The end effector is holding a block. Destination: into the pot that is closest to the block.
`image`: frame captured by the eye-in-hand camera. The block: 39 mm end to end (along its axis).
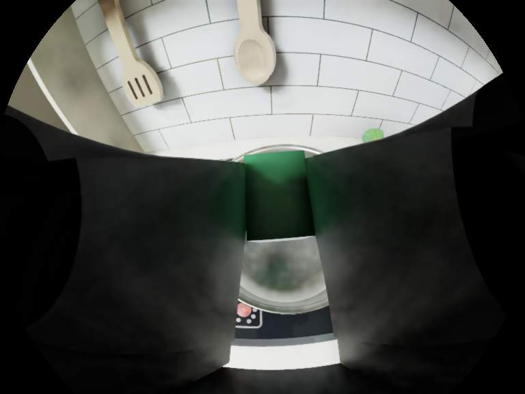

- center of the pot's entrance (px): [289, 212]
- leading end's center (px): [277, 210]
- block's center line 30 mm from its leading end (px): [277, 198]
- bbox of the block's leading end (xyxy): [254, 180, 302, 242]
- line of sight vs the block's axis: 11°
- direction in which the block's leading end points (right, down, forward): [0.08, 0.26, 0.96]
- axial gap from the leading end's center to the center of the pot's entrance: 5.3 mm
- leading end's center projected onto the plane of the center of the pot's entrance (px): [277, 214]
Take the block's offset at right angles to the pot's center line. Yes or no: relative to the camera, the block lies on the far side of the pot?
No
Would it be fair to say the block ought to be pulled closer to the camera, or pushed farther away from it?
pushed
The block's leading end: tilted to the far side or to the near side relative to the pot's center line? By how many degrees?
far side, 16°
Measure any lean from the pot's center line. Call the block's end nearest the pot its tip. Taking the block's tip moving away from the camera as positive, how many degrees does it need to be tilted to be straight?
-16°
